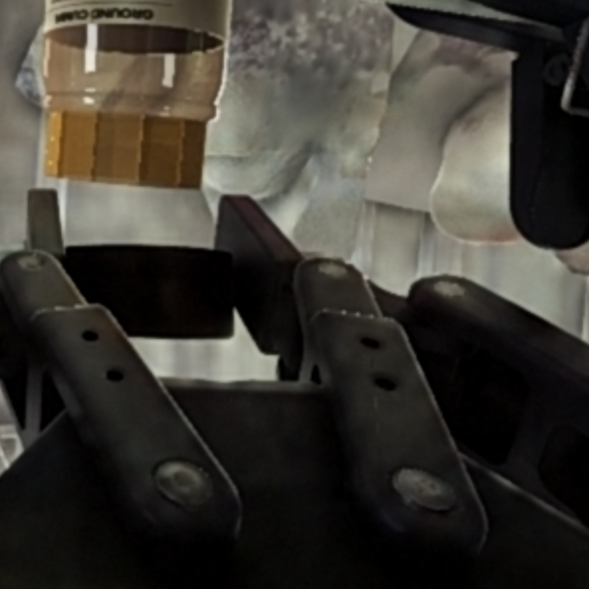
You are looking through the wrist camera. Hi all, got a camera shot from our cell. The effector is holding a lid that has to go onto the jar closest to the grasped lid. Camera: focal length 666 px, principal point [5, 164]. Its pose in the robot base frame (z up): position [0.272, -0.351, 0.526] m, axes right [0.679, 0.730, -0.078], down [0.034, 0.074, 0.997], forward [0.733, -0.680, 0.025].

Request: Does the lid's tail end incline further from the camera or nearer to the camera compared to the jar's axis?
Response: nearer

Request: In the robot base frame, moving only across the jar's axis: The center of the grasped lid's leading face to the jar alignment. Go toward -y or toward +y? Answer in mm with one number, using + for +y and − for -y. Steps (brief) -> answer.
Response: Move to the right ≈ -5.3 mm, along [0.53, 0.85, 0.00]
Move further from the camera ≈ 0.1 mm, along [0.85, -0.53, 0.00]
y: -5.3 × 0.85 + 0.1 × -0.53 = -4.6 mm
Answer: -4.6

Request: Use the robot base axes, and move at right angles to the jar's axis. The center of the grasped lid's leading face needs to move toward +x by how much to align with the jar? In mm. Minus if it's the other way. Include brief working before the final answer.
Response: Move to the right ≈ -5.3 mm, along [0.53, 0.85, 0.00]
Move further from the camera ≈ 0.1 mm, along [0.85, -0.53, 0.00]
x: -5.3 × 0.53 + 0.1 × 0.85 = -2.7 mm
Answer: -2.7

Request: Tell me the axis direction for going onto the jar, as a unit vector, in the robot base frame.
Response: [0.00, 0.00, -1.00]

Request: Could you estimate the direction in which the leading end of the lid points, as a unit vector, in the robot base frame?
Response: [0.15, -0.19, -0.97]

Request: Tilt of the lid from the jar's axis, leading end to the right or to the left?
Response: left

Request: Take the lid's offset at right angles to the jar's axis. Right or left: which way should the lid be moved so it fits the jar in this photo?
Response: left

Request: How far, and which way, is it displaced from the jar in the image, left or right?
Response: 5.3 mm right

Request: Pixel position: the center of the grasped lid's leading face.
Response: [138, 253]

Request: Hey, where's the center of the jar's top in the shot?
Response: [122, 181]

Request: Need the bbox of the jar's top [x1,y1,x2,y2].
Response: [45, 175, 201, 189]

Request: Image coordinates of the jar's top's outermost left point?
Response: [45, 175]

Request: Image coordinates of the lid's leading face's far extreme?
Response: [137, 260]

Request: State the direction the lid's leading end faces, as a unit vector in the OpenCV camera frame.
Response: [0.04, -0.98, 0.21]

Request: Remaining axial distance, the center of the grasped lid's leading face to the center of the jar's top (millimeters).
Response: 17.3 mm

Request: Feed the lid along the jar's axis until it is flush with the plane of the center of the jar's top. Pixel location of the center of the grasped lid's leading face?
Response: [143, 183]
